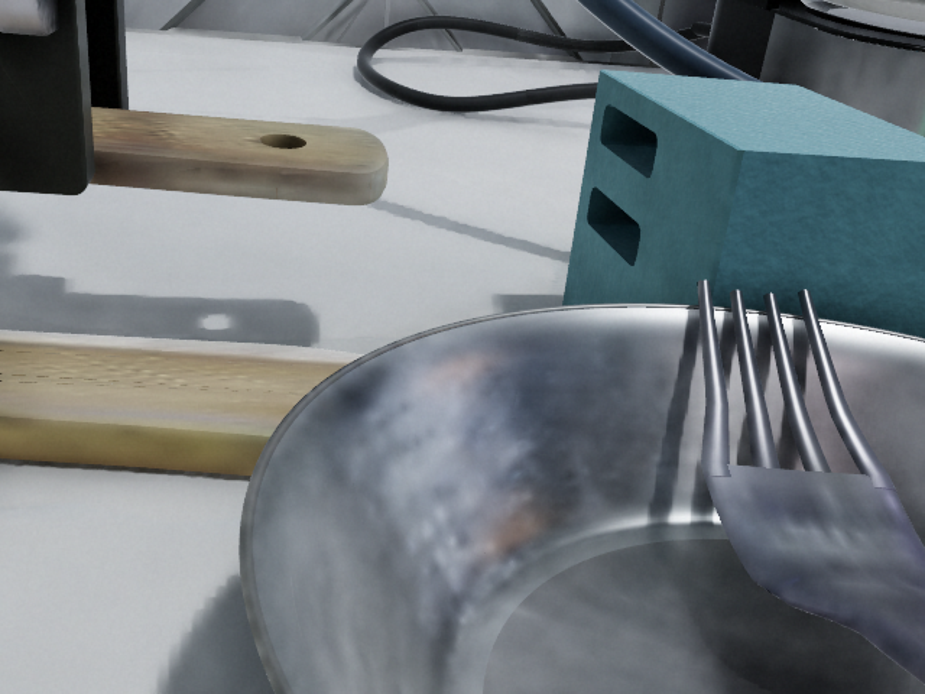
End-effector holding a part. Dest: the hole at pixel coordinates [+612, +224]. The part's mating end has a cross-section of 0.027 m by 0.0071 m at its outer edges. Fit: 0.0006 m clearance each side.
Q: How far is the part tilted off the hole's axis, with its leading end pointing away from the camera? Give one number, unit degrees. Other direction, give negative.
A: -5
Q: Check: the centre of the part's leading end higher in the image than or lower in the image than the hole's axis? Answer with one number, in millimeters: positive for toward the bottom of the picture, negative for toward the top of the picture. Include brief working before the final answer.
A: Leading end at (387,167), hole at (612,224)
Gap along the axis ≈ 44.4 mm
Pushed straight in, it lands at (613,179)
Its miss has a component of 45.0 px toward the top of the picture
Scale that way ≈ 5.21 px/mm
Offset = 45.0 / 5.21 = 8.6 mm
So: -8.6
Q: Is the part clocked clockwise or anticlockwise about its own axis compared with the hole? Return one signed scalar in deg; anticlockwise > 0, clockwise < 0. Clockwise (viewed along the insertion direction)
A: -4
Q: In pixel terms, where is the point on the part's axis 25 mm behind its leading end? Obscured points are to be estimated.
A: (249,157)
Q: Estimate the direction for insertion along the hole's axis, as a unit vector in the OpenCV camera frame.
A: [0.97, 0.01, 0.24]
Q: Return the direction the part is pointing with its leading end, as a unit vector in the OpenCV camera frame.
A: [0.99, 0.04, 0.16]
